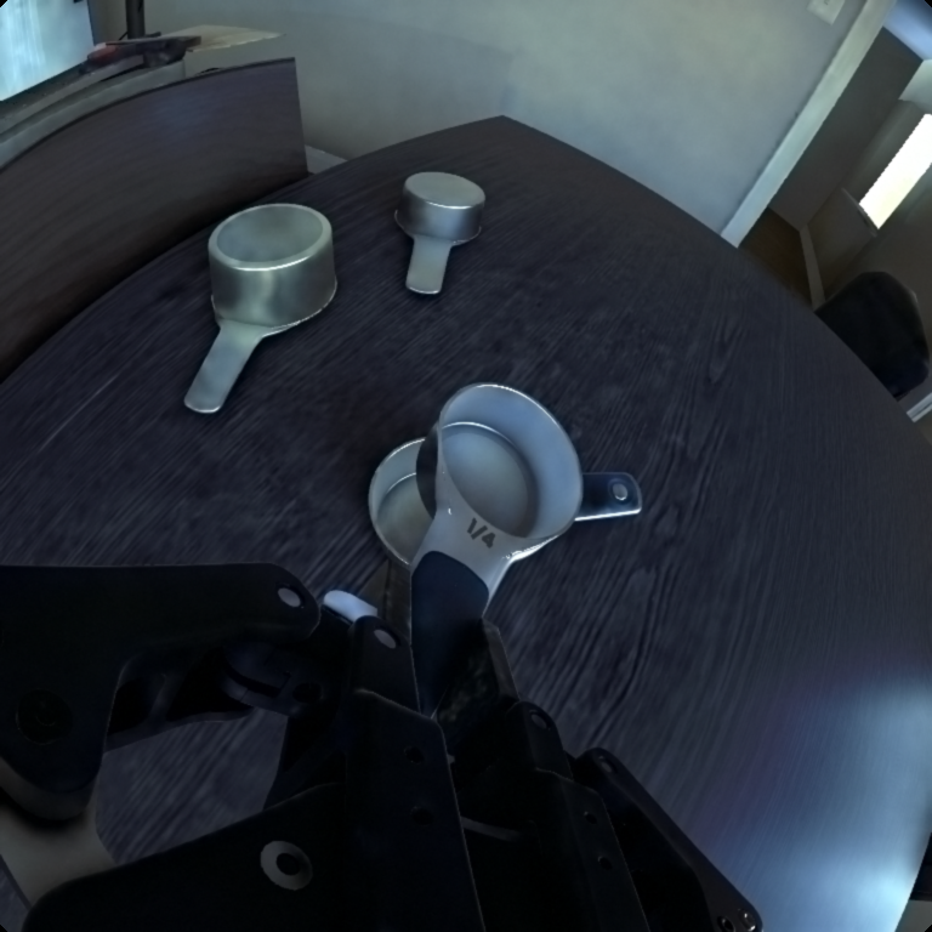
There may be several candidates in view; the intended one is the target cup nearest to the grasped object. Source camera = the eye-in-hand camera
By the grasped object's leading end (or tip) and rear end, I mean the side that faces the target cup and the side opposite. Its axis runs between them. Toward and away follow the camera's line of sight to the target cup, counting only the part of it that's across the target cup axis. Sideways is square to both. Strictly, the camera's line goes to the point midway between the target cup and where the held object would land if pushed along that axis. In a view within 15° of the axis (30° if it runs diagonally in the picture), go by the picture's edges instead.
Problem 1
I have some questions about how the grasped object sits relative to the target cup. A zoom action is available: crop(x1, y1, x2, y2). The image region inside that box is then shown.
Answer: crop(280, 340, 640, 700)
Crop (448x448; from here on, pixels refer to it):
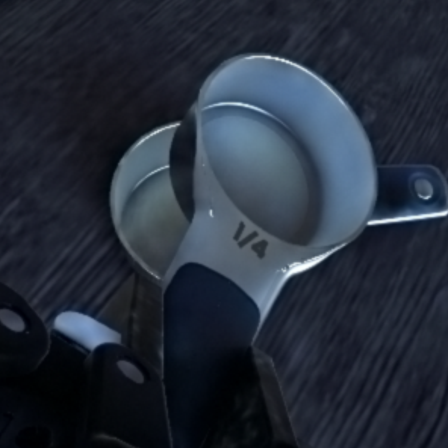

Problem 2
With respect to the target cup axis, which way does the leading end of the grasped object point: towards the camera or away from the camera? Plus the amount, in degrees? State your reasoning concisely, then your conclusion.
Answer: Leading end at (249, 180)
20 mm back along its center line: (285, 152)
If it were straight, that would be at (267, 149)
The difference has a component of 7.4 px away from the camera
At about 3.02 px/mm, that's 7.4 / 3.02 = 2.5 mm
Its rear end leans asin(2.5 / 20) = 7° that way, so its leading end points towards the camera
So: 7° towards

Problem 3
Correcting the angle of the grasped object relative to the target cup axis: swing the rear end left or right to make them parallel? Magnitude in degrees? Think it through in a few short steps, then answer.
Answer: Leading end at (249, 180)
20 mm back along its center line: (285, 152)
If it were straight, that would be at (267, 149)
The difference has a component of 18.5 px right
At about 3.6 px/mm, that's 18.5 / 3.6 = 5.1 mm
Its rear end leans asin(5.1 / 20) = 15° that way, so its leading end points left
So: 15° left

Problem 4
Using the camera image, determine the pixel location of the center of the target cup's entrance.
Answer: (204, 200)

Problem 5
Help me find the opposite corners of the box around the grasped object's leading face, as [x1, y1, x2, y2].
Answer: [166, 102, 320, 266]

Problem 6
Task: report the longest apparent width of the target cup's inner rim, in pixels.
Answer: 178

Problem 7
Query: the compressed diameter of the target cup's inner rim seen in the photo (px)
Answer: 160

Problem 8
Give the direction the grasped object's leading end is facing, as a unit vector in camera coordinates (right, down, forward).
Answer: [-0.49, 0.41, 0.77]

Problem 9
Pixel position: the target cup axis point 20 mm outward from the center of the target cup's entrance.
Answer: (215, 175)

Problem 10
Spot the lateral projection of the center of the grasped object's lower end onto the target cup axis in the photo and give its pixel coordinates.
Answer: (220, 165)

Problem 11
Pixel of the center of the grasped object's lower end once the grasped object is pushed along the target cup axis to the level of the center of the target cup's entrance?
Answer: (229, 213)
